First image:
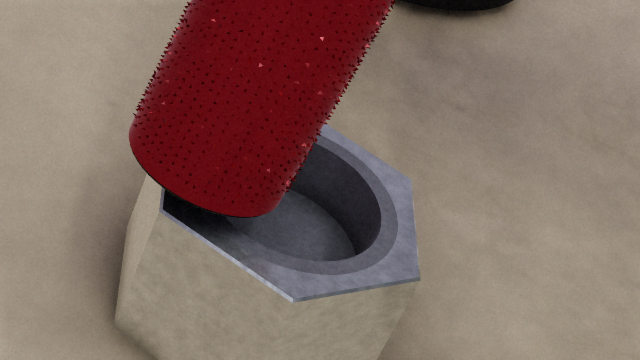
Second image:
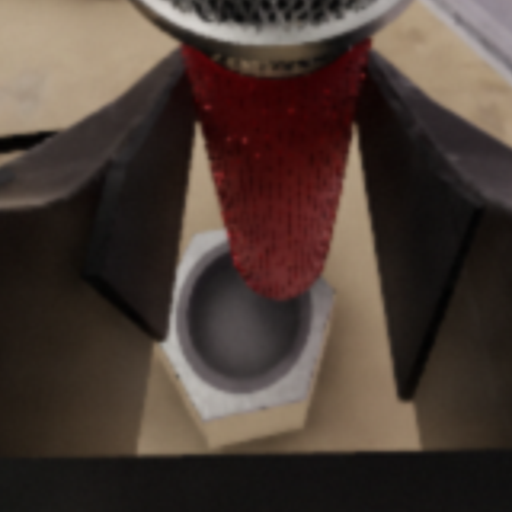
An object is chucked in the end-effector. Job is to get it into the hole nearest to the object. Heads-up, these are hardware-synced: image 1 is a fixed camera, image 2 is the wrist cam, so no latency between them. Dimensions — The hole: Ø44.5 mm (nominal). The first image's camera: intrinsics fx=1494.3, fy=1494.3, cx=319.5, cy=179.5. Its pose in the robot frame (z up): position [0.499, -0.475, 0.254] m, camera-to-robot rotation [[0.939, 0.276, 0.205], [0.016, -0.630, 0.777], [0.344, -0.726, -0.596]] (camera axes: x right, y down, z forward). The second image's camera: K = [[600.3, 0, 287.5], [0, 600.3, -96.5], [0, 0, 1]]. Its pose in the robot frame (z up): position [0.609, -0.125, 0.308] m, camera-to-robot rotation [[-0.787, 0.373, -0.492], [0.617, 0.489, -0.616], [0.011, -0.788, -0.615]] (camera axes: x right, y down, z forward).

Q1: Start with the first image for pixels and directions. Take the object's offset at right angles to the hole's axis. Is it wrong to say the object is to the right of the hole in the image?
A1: Yes
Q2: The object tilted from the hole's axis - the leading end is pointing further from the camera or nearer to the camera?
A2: nearer
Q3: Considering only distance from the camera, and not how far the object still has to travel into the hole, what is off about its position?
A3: It is too close to the camera
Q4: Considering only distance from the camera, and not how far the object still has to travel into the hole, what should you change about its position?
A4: Move it farther from the camera
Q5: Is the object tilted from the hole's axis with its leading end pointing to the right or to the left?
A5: left
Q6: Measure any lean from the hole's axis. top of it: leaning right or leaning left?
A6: right
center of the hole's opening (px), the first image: (293, 193)
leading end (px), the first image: (204, 165)
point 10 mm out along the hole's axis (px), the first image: (308, 162)
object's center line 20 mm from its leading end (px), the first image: (241, 95)
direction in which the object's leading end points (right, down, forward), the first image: [-0.44, 0.76, 0.47]
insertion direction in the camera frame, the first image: [-0.34, 0.73, 0.60]
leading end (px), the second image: (280, 245)
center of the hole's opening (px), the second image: (244, 308)
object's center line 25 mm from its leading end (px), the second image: (280, 228)
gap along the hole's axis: 0.007 m
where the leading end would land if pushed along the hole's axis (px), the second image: (280, 252)
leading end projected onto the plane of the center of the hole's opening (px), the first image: (196, 186)
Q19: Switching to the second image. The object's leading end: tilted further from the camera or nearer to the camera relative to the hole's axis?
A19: further
